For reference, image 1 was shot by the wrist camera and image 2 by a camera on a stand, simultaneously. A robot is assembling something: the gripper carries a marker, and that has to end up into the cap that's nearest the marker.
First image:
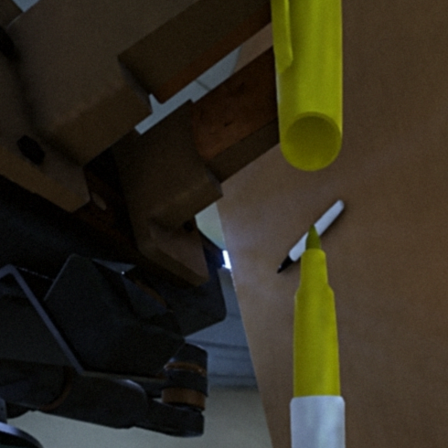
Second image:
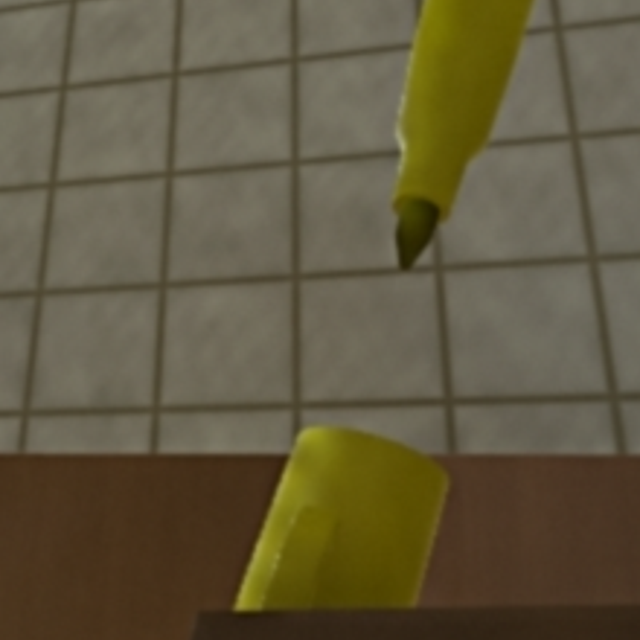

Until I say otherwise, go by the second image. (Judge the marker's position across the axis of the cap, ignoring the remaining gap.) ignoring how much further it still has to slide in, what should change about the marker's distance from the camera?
make it farther

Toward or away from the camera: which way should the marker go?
Away from the camera

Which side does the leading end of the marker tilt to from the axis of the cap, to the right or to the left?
Right

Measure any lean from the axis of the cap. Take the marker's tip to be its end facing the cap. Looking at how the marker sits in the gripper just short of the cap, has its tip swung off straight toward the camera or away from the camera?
Its tip has swung 2° away from the camera.
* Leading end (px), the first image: (312, 226)
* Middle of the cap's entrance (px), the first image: (310, 144)
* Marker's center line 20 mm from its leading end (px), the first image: (315, 324)
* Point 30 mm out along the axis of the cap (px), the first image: (315, 294)
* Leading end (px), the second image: (404, 267)
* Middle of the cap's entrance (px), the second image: (370, 461)
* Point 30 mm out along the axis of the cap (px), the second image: (463, 175)
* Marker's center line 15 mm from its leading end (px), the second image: (443, 127)
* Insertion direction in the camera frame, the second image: [-0.36, 0.90, -0.26]
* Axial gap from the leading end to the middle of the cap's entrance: 18 mm
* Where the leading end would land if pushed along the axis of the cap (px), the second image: (345, 444)
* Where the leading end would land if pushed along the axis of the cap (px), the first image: (309, 129)
